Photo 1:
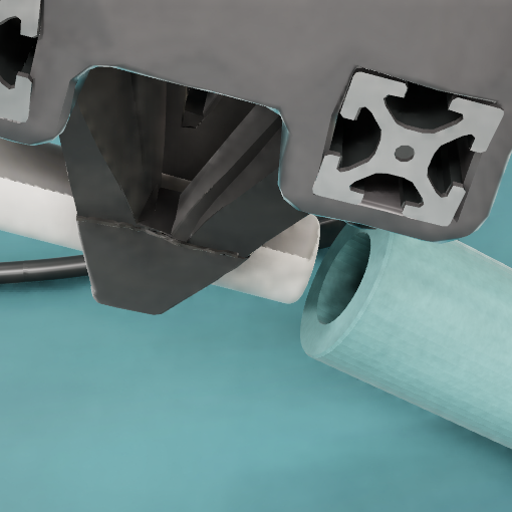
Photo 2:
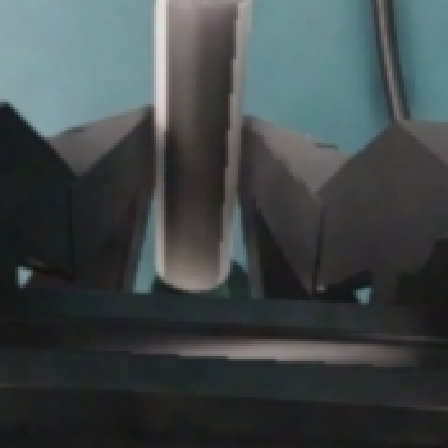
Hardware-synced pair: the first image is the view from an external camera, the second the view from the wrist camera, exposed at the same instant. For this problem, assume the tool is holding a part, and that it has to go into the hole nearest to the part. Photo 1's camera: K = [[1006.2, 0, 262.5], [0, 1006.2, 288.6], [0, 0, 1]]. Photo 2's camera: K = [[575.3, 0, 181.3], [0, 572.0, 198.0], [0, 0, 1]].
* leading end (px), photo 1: [308, 261]
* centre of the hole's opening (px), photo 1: [343, 277]
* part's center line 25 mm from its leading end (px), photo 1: [167, 223]
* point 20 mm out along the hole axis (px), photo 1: [242, 228]
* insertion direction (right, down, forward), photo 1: [0.87, 0.41, 0.27]
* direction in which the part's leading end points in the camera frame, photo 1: [0.96, 0.25, 0.14]
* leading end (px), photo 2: [192, 271]
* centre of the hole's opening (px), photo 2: [189, 291]
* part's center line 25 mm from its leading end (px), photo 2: [197, 169]
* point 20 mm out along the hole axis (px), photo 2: [193, 230]
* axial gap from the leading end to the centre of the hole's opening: 6.9 mm
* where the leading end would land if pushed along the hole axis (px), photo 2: [191, 290]
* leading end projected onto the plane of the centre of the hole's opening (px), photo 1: [342, 277]
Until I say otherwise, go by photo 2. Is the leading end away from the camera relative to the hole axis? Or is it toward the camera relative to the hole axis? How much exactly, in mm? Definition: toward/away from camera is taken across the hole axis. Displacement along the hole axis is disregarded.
0.3 mm away
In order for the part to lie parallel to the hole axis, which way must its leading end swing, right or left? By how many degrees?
1 degree left
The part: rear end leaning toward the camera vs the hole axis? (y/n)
no
